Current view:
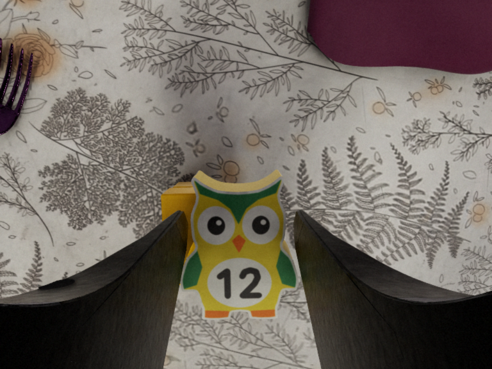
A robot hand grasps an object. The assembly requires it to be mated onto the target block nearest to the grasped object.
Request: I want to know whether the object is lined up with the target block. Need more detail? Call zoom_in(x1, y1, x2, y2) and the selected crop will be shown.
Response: zoom_in(80, 110, 320, 350)
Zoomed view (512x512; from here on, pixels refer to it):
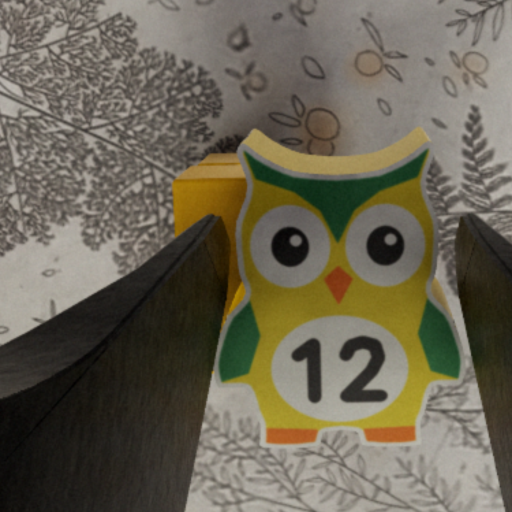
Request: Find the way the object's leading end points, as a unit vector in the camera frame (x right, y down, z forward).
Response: [-0.01, -0.21, 0.98]
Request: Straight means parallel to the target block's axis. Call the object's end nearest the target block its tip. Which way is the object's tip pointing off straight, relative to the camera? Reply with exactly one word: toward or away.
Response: toward
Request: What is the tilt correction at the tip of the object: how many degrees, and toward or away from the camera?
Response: 4.9° away from the camera
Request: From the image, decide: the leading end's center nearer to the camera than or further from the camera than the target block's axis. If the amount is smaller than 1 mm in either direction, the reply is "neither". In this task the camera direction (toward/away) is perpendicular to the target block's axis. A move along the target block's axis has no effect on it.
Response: Nearer
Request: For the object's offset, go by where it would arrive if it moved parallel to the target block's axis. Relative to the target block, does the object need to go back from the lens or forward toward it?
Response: Back from the lens, 6.3 mm.
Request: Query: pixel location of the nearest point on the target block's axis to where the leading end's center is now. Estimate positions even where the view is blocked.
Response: (227, 286)
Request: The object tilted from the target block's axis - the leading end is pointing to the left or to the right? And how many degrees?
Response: Right, 3.1 degrees
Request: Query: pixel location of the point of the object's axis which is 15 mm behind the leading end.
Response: (338, 295)
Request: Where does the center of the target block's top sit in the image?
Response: (230, 277)
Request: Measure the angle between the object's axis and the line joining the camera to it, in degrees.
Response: 21.2 degrees
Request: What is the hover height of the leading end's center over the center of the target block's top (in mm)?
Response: 7.1 mm
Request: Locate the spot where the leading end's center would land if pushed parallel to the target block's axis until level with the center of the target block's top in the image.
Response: (337, 262)
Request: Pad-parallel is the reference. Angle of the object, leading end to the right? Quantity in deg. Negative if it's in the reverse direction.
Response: 0.0
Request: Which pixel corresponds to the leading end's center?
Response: (339, 270)
